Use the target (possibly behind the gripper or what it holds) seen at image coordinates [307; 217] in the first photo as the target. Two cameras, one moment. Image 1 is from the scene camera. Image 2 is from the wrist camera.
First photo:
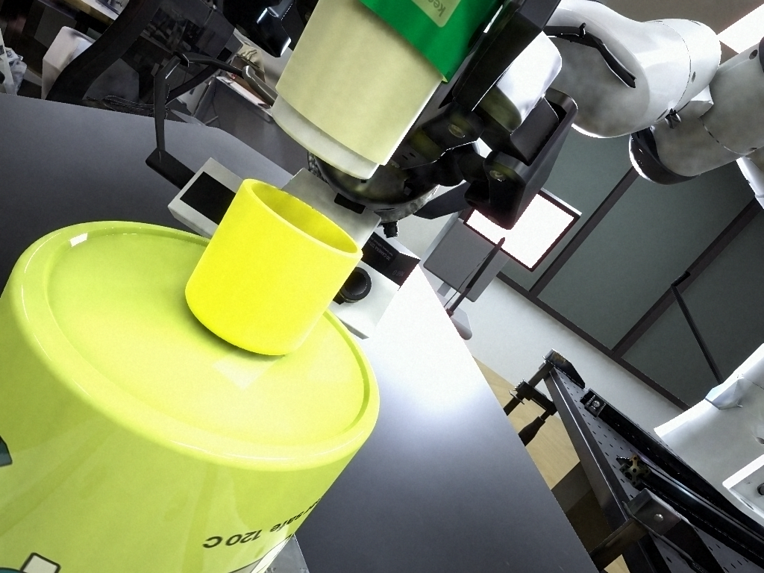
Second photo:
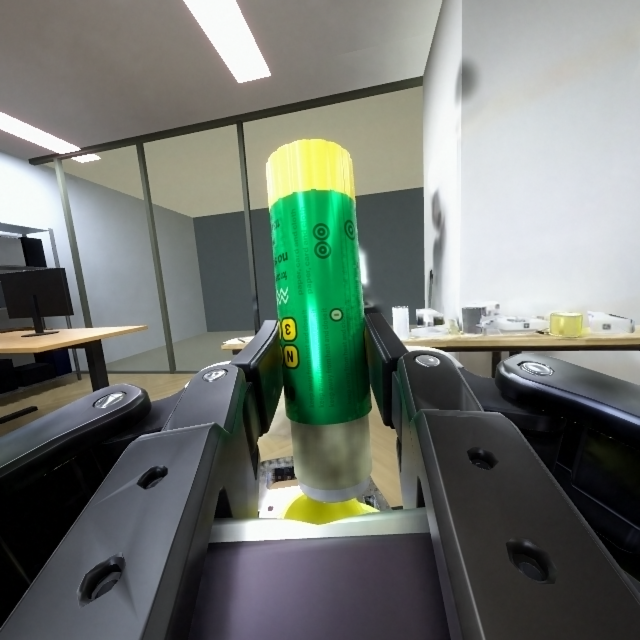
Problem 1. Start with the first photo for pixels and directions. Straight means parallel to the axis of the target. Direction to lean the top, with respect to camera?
Away from the camera.
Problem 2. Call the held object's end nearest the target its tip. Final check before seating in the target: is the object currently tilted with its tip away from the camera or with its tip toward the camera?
It is tilted with its tip 8.6° away from the camera.
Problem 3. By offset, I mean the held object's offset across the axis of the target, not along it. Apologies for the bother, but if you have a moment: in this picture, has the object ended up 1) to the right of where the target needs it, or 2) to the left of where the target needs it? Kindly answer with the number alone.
2
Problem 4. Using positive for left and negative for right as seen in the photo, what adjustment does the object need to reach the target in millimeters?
-5.2 mm
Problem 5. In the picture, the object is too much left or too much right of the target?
Too much left
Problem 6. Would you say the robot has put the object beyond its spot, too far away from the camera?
Yes
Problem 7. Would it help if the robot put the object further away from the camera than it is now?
No
